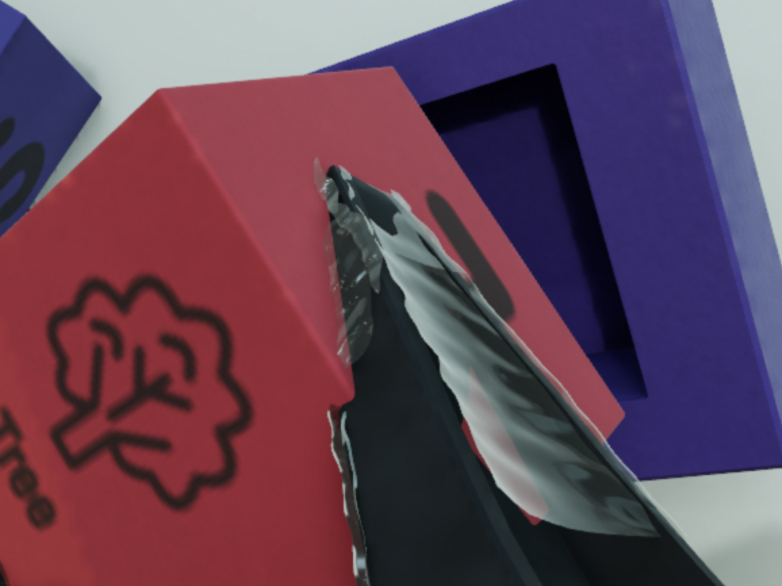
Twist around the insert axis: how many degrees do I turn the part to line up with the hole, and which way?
19°, clockwise
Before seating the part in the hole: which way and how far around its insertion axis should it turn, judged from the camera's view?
clockwise 19°
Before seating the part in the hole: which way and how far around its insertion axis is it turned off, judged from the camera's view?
counterclockwise 19°
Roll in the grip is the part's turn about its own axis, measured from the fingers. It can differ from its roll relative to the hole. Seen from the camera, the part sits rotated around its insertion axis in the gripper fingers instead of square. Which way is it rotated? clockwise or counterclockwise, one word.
counterclockwise
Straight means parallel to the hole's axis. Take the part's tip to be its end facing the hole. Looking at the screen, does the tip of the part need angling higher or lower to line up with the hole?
Higher
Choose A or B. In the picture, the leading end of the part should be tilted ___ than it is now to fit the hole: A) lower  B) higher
B
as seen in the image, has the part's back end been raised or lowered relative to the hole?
it's been raised.
